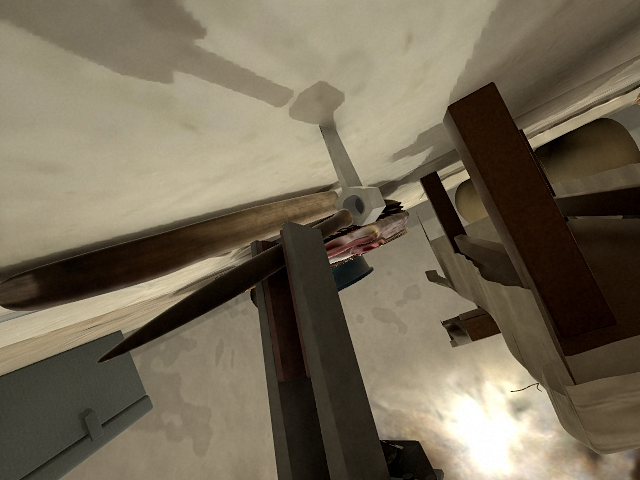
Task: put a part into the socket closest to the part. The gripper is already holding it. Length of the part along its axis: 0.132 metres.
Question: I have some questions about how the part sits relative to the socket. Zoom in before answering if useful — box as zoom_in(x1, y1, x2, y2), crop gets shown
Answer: zoom_in(300, 180, 400, 280)
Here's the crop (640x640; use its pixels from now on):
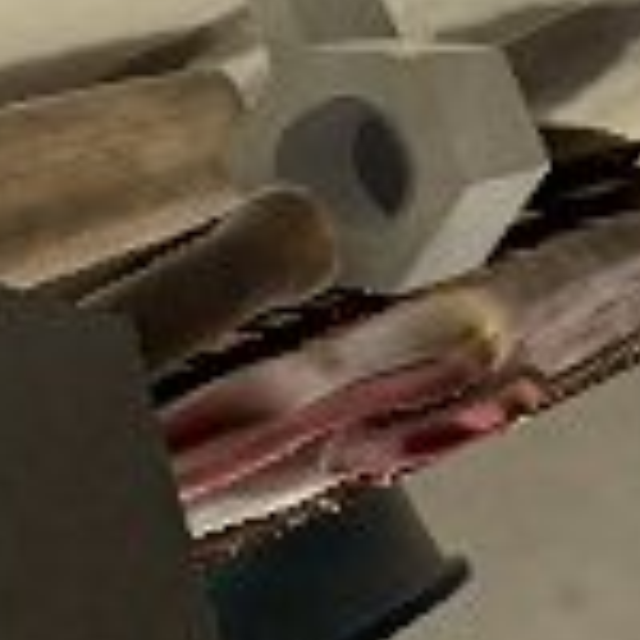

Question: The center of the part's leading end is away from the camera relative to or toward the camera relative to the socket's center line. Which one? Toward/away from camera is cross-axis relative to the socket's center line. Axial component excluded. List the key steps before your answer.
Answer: Leading end at (288, 241), socket at (340, 169)
Gap along the axis ≈ 7.5 mm
Pushed straight in, it lands at (323, 232)
Its miss has a component of 30.2 px away from the camera
Scale that way ≈ 9.37 px/mm
Offset = 30.2 / 9.37 = 3.2 mm
Answer: Away

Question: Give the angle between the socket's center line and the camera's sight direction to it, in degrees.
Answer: 26

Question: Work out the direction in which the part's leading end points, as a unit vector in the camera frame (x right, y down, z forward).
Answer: [0.47, -0.30, 0.83]

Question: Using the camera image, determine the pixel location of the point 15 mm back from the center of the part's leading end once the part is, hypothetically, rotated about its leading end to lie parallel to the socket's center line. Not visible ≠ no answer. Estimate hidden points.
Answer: (210, 262)

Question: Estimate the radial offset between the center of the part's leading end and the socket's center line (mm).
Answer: 6.4
